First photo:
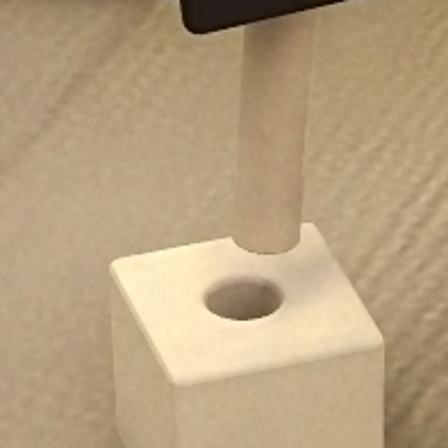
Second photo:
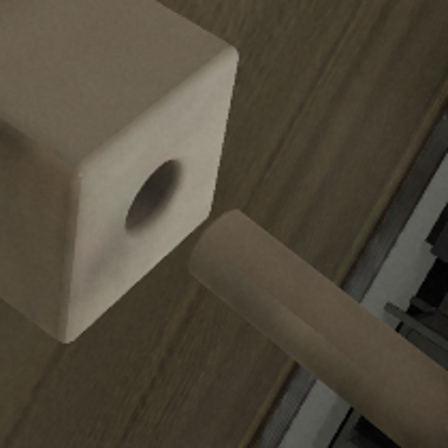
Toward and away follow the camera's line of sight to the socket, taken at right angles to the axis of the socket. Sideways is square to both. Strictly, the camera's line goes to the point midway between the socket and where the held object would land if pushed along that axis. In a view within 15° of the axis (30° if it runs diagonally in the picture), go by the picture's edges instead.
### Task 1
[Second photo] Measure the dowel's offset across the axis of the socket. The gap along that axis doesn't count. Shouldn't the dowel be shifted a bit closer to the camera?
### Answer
No
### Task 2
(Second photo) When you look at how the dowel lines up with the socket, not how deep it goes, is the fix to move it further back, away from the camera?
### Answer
Yes
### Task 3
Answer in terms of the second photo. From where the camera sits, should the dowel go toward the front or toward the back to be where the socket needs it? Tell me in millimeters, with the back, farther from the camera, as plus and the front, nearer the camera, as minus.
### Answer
+3 mm
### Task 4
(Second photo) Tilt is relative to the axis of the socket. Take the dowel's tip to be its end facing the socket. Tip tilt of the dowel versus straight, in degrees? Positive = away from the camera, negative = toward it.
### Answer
+2°
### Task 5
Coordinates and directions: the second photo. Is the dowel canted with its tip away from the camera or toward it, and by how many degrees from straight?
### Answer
Tip away from the camera, 2°
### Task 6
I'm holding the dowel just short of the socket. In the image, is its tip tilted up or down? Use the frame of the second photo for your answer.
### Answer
Up
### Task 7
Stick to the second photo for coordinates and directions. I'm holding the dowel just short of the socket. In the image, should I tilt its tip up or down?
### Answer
Down
